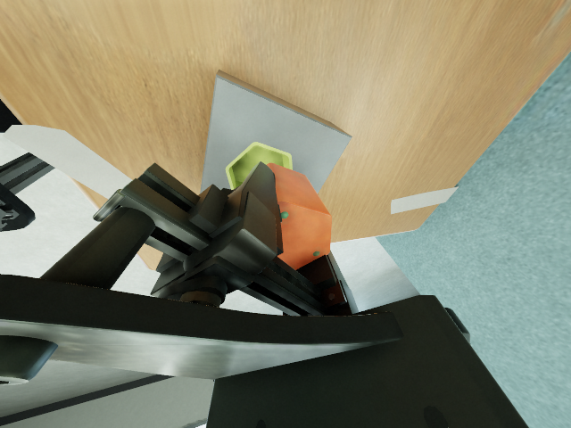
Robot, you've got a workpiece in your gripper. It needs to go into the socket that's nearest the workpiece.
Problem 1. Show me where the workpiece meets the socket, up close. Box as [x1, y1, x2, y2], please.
[190, 100, 350, 260]
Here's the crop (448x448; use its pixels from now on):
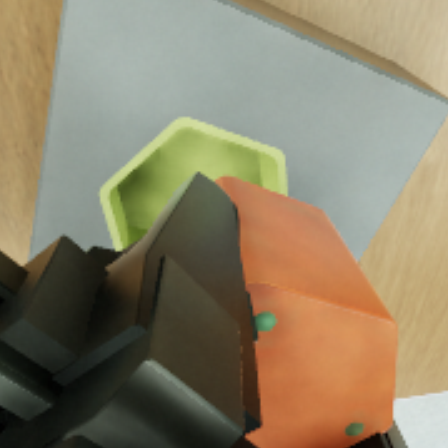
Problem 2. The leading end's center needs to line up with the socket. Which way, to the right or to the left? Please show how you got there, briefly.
Leading end at (237, 274), socket at (199, 218)
Gap along the axis ≈ 24.2 mm
Pushed straight in, it lands at (218, 216)
Its miss has a component of 18.5 px to the right
Scale that way ≈ 4.06 px/mm
Offset = 18.5 / 4.06 = 4.6 mm
Final answer: Left
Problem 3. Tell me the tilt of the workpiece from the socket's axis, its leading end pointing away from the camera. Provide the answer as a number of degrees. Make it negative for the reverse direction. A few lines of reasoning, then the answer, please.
Leading end at (237, 274)
30 mm back along its center line: (257, 366)
If it were straight, that would be at (271, 381)
The difference has a component of 16.0 px nearer to the camera
At about 3.83 px/mm, that's 16.0 / 3.83 = 4.2 mm
Its back end leans asin(4.2 / 30) = 8° that way, so its leading end points further from the camera
Final answer: +8
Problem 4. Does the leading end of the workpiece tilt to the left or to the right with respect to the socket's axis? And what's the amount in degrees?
Right, 3°
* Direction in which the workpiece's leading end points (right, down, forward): [-0.16, -0.57, 0.80]
